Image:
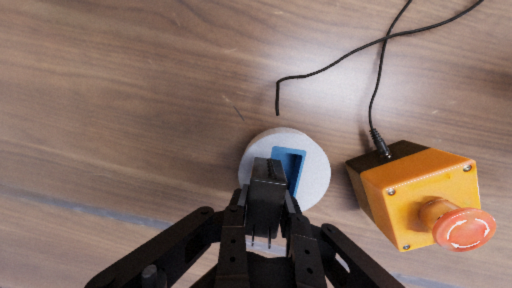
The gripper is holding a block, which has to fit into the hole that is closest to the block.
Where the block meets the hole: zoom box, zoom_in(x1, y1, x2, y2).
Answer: zoom_in(220, 140, 360, 280)
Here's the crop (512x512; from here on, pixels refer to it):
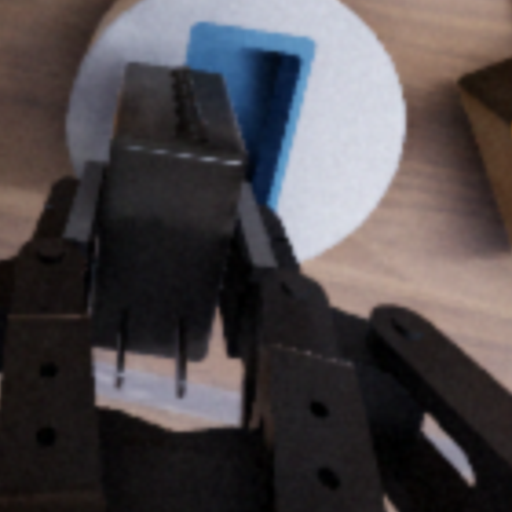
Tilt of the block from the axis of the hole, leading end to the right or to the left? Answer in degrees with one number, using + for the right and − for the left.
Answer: 0
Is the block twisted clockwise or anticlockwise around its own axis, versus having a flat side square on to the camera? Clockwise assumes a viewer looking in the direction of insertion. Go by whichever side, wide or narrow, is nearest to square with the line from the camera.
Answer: Clockwise
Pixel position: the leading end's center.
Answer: (161, 151)
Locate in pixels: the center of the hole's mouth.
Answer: (232, 137)
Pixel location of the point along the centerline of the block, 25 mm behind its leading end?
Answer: (161, 203)
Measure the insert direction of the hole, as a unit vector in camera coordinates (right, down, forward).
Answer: [0.06, -0.28, 0.96]
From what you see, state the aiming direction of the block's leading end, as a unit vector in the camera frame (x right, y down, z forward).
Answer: [0.05, -0.29, 0.96]
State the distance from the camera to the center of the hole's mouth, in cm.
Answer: 17.4 cm
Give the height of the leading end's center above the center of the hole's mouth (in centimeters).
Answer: 0.45
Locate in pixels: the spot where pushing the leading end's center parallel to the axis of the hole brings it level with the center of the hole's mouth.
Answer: (161, 144)
